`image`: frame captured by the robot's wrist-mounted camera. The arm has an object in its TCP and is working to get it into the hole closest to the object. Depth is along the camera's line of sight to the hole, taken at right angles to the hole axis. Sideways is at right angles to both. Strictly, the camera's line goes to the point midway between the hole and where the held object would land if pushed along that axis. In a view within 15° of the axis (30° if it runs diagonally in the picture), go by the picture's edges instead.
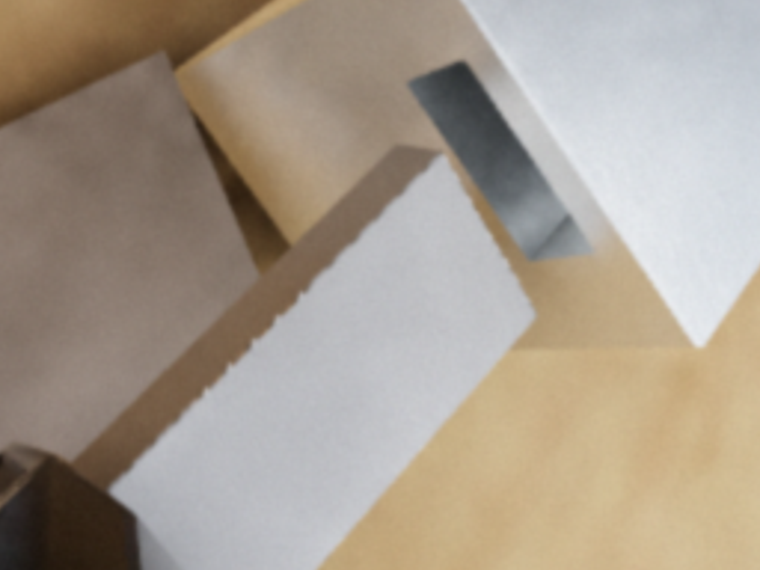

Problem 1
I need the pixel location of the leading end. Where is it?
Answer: x=469, y=227
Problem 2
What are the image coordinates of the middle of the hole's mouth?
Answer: x=498, y=165
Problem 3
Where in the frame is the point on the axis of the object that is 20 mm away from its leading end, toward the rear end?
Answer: x=323, y=378
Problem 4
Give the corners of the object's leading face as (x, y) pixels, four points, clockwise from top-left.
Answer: x=395, y=143, x=442, y=151, x=543, y=311, x=492, y=294
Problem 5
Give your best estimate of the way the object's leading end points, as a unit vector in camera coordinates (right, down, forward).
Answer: [0.68, -0.59, 0.43]
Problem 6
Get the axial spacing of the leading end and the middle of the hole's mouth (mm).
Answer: 4.7
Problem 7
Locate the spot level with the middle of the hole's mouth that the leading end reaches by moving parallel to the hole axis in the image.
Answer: x=497, y=197
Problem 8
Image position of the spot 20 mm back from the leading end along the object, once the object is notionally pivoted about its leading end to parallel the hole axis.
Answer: x=331, y=371
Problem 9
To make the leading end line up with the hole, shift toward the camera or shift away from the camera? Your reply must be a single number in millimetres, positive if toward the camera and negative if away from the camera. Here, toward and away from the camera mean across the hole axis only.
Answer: 4.1
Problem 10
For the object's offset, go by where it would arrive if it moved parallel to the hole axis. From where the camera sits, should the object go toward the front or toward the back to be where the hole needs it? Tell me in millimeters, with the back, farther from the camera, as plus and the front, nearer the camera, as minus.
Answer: -4.1 mm
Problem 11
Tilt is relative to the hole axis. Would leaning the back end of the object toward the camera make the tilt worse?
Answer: No
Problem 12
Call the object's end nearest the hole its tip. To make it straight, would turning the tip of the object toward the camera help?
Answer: No
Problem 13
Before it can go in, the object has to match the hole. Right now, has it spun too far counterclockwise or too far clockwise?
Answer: clockwise
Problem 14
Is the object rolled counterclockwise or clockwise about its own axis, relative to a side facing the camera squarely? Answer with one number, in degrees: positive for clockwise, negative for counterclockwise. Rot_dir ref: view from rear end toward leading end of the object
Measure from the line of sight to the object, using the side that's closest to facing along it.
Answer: 32
